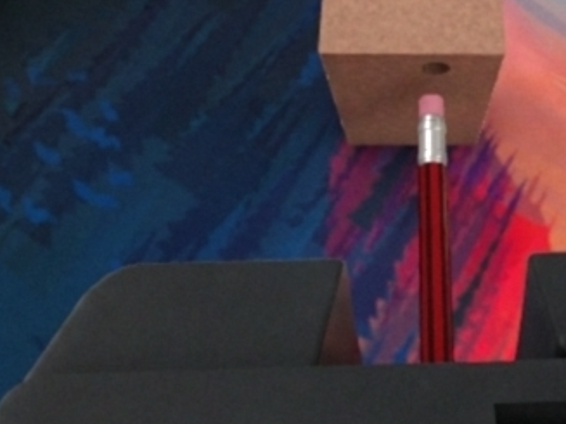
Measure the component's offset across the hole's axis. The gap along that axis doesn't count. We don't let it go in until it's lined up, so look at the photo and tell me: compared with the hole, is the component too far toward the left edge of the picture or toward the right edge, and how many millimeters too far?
Toward the left edge, 1 mm

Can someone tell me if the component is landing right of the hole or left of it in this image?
It's landing left of it.

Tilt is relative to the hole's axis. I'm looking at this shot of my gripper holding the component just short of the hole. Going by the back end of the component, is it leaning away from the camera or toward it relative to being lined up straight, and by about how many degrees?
Toward the camera, 7°

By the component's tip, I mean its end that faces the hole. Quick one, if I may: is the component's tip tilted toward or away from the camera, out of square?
Away

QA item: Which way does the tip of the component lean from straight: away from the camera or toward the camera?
The tip leans 7° away from the camera.

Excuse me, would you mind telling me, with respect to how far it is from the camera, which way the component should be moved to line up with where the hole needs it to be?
Nearer the camera

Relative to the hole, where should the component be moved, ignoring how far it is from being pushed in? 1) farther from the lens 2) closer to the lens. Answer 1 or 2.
2
